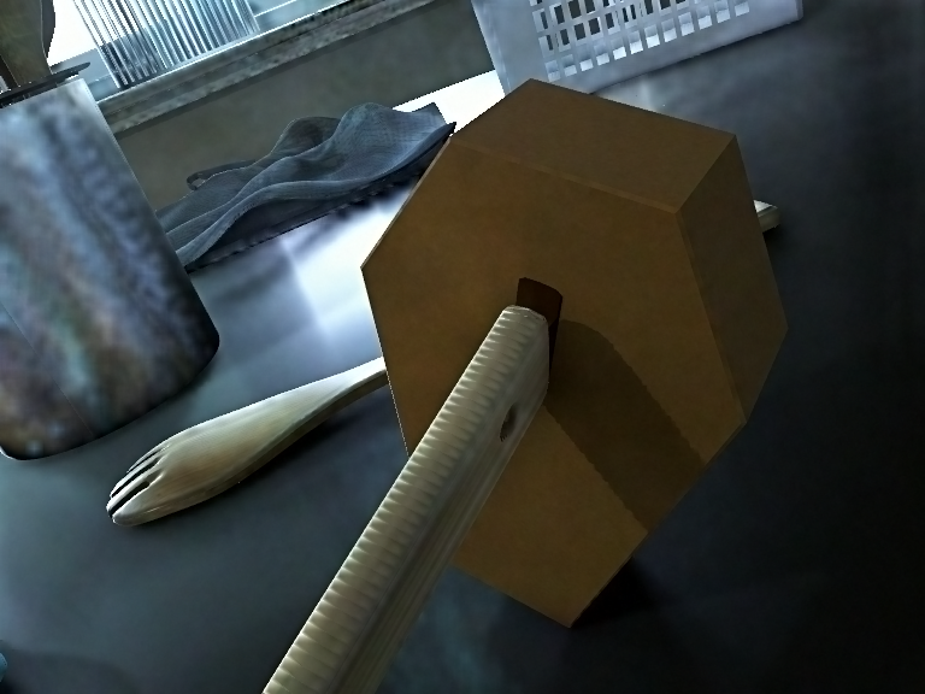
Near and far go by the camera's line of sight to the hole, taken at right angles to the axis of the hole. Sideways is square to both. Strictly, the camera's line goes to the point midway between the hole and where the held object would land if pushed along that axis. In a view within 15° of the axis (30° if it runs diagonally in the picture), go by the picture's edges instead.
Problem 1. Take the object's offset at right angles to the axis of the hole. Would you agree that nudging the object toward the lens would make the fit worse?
Yes
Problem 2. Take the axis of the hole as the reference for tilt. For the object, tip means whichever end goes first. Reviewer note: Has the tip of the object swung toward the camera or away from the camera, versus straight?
The tip has swung 13° toward the camera.
